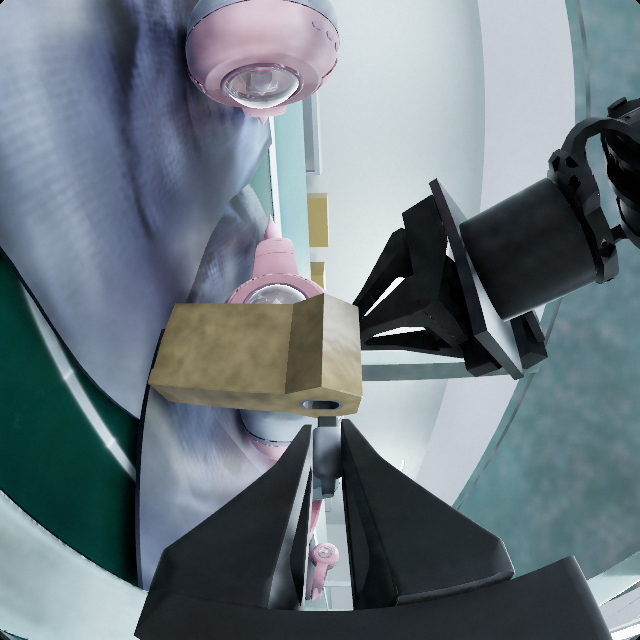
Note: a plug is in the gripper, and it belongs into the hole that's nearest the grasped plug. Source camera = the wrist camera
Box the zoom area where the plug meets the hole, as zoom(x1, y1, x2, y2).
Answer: zoom(230, 380, 370, 520)
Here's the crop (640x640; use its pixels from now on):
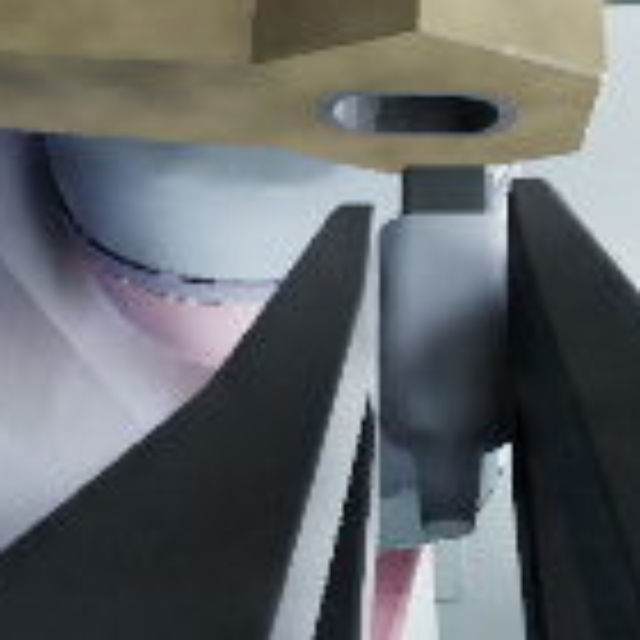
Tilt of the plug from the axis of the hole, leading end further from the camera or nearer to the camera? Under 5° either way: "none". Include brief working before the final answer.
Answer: If it were straight, the plug would be seen about 71° from end-on
It's seen about 53° from end-on
Its back end leans 71 - 53 = 18° nearer to the camera, so its leading end points further from the camera
So: Further
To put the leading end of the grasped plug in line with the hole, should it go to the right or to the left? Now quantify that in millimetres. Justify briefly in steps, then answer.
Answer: Leading end at (447, 173), hole at (416, 115)
Gap along the axis ≈ 5.7 mm
Pushed straight in, it lands at (448, 115)
Its miss has a component of 31.3 px to the right
Scale that way ≈ 11.06 px/mm
Offset = 31.3 / 11.06 = 2.8 mm
So: 2.8 mm left
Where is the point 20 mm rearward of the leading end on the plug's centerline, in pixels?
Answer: (448, 367)
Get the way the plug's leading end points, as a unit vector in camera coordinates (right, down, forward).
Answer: [0.01, -0.57, 0.82]
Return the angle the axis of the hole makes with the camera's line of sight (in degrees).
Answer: 68
